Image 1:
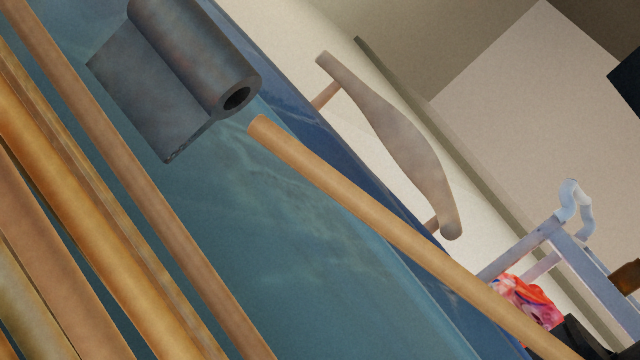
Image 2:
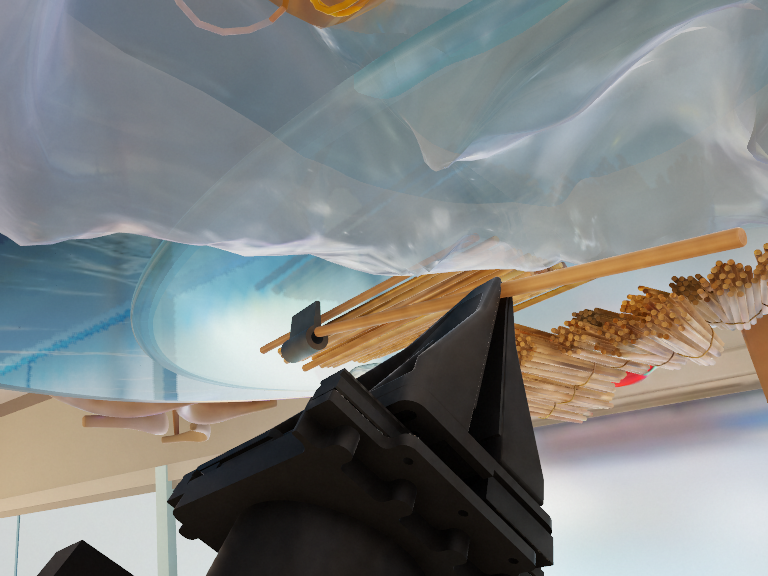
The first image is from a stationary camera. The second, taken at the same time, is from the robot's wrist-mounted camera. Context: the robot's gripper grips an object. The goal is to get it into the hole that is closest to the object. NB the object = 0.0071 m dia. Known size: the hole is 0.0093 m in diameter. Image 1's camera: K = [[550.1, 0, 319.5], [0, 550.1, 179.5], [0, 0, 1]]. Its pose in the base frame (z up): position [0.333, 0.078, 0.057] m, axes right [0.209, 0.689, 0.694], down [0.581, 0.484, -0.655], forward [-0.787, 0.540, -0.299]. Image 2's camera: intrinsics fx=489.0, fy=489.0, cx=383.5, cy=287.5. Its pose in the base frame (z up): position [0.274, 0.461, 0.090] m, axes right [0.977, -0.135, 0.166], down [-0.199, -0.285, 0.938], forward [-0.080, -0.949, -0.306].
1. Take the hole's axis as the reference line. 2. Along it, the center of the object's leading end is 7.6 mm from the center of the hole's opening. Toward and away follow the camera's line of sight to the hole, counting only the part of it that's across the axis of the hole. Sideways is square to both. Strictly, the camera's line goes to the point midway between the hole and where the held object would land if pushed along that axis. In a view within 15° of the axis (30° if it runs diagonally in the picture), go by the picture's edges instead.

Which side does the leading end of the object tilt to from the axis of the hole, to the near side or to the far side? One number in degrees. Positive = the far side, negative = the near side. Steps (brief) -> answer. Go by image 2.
Leading end at [318, 331]
50 mm back along its center line: [352, 324]
If it were straight, that would be at [358, 309]
The difference has a component of 11.8 px to the near side
At about 1.31 px/mm, that's 11.8 / 1.31 = 9.0 mm
Its back end leans asin(9.0 / 50) = 10° that way, so its leading end points to the far side
Answer: 10

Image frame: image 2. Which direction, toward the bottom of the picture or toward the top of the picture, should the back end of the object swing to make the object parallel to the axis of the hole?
Up

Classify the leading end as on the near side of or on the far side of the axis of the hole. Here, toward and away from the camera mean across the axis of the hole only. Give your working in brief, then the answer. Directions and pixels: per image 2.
Image 2: leading end at [318, 331], hole at [317, 337]
Image 1: leading end at [254, 123], hole at [237, 98]
Let g be the gap along the axis, d the offset away from image 2's camera, and s the offset downward in image 2
s ≈ -2.8 mm
In image 2 it looks 2.7 mm out along the axis: 0.55 g + 0.84 d + 0.01 s = 2.7
In image 1 it looks 8.2 mm out along the axis: 0.93 g - 0.26 d - 0.25 s = 8.2
Solving: g = 7.6 mm, d = -1.7 mm
Answer: Near side

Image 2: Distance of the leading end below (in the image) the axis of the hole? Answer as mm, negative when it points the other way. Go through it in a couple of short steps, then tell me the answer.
Leading end at [318, 331], hole at [317, 337]
Gap along the axis ≈ 7.6 mm
Pushed straight in, it lands at [313, 334]
Its miss has a component of 4.0 px toward the top of the picture
Scale that way ≈ 1.44 px/mm
Offset = 4.0 / 1.44 = 2.8 mm
Answer: -2.8
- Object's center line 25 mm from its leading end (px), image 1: [324, 176]
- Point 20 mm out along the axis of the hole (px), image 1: [282, 152]
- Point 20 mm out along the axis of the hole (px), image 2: [331, 329]
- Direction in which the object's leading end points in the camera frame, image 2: [-0.51, 0.17, 0.84]
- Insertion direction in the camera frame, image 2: [-0.59, 0.34, 0.73]
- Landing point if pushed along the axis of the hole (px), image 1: [237, 103]

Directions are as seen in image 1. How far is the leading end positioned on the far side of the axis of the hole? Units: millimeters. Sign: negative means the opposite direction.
3.2

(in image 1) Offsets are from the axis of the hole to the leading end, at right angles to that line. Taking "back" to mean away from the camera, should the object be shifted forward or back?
forward
